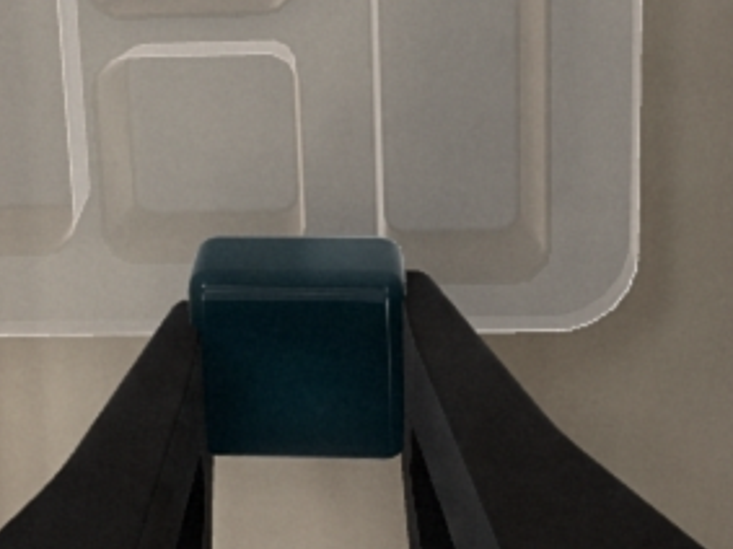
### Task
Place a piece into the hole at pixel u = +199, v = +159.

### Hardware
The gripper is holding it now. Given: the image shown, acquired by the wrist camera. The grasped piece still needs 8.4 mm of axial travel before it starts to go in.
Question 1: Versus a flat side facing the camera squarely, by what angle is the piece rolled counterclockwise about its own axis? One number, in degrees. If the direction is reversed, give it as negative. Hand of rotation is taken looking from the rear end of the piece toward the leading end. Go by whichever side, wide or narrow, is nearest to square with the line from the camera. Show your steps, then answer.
Across its leading end, its midline runs from (204, 316) to (401, 318)
Square to the camera, that would run from (204, 307) to (401, 327)
So it's rolled about 6° counterclockwise
Answer: 6

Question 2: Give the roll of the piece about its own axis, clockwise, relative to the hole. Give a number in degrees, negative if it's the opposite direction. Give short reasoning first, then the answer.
Across its leading end, its midline runs from (204, 316) to (401, 318)
Matched to the hole, that would run from (204, 317) to (401, 317)
So it's rolled about 1° clockwise
Answer: 1

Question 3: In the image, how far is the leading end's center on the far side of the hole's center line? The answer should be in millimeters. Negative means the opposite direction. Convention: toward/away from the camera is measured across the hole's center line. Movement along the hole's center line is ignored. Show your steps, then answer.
Leading end at (302, 317), hole at (199, 159)
Gap along the axis ≈ 8.4 mm
Pushed straight in, it lands at (304, 283)
Its miss has a component of 97.6 px away from the camera
Scale that way ≈ 8.69 px/mm
Offset = 97.6 / 8.69 = 11.2 mm
Answer: 11.2

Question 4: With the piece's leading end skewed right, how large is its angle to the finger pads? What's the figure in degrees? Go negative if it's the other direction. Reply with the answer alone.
4

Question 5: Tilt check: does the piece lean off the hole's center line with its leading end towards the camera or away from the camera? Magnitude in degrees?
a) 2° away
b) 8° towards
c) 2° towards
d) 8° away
b

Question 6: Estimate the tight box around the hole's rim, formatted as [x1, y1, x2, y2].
[91, 52, 306, 262]

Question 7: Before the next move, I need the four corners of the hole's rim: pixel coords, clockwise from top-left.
(91, 58), (297, 52), (306, 259), (106, 262)

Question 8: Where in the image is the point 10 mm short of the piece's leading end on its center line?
(297, 377)

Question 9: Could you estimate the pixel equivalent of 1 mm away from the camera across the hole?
8.8

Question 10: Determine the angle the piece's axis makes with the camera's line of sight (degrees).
33

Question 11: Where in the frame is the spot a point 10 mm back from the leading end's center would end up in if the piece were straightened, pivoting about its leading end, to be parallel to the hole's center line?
(298, 364)

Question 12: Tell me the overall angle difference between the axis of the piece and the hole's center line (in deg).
8
